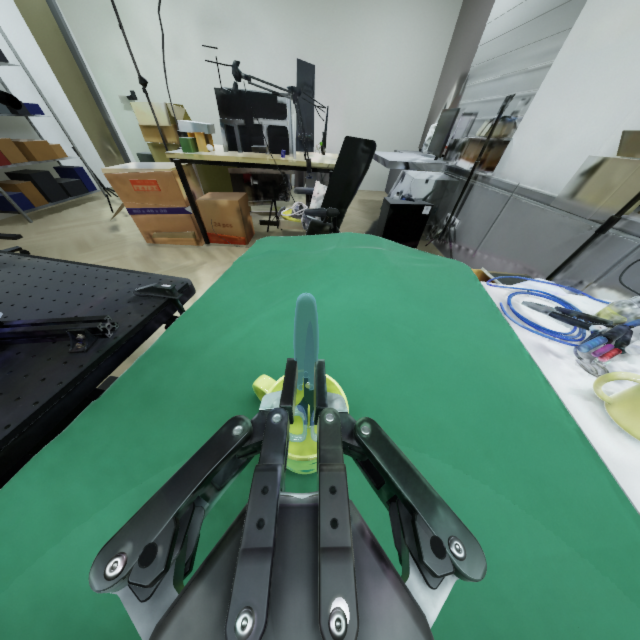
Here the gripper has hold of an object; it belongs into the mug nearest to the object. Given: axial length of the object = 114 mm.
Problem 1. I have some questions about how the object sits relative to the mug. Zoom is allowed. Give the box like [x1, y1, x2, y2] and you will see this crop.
[190, 320, 350, 480]
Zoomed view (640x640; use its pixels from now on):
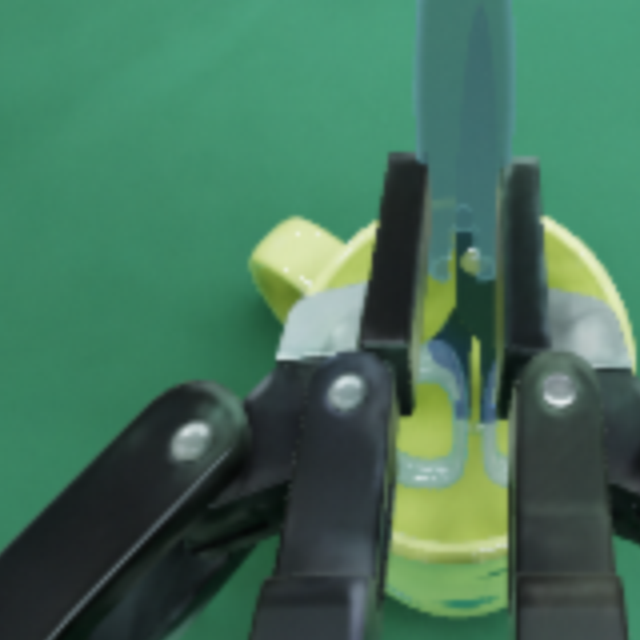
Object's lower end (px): (463, 269)
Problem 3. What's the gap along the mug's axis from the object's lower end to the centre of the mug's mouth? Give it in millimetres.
Unclear at this size: about 8 to 30 mm. A closer look would settle it.
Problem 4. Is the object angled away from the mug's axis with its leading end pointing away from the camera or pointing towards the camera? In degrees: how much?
Away, 4°
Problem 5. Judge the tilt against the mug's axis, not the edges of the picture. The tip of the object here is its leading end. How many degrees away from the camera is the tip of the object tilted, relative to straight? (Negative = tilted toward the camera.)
4°
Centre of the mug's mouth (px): (462, 349)
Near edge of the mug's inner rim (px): (465, 545)
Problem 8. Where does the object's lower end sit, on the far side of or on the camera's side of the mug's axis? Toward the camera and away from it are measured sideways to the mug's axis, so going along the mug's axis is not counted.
Far side
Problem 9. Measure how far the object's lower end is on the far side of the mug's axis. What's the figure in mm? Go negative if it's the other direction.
8.1
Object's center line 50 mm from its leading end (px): (464, 161)
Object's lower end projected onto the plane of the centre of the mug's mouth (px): (464, 316)
